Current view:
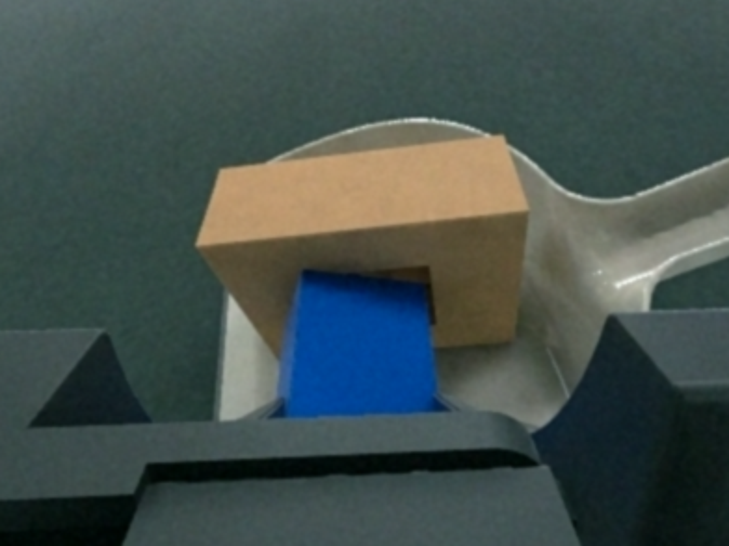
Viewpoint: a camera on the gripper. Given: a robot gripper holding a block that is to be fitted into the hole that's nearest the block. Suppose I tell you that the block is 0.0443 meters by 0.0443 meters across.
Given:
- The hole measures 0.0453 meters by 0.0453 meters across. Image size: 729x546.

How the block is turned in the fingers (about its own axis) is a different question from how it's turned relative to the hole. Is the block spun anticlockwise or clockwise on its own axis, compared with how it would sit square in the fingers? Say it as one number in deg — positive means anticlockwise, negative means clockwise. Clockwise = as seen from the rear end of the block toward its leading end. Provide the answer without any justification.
-14
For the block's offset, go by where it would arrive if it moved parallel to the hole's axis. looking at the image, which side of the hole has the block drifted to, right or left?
left
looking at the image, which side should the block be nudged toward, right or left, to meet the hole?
right
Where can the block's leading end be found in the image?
(350, 306)
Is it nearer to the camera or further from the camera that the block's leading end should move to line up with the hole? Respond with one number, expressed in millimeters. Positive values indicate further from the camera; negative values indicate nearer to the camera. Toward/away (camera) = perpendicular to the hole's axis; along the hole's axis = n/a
-1
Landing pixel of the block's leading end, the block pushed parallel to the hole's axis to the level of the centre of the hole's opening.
(350, 304)
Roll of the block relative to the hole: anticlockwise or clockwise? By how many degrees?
Clockwise, 24 degrees
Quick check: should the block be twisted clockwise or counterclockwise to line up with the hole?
counterclockwise
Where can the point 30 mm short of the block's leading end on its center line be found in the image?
(350, 393)
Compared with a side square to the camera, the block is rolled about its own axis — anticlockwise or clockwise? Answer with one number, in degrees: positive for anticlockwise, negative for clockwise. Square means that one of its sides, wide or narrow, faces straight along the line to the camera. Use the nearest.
-13
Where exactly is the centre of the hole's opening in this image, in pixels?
(373, 303)
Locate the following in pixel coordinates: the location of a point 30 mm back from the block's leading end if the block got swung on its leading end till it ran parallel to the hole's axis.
(349, 393)
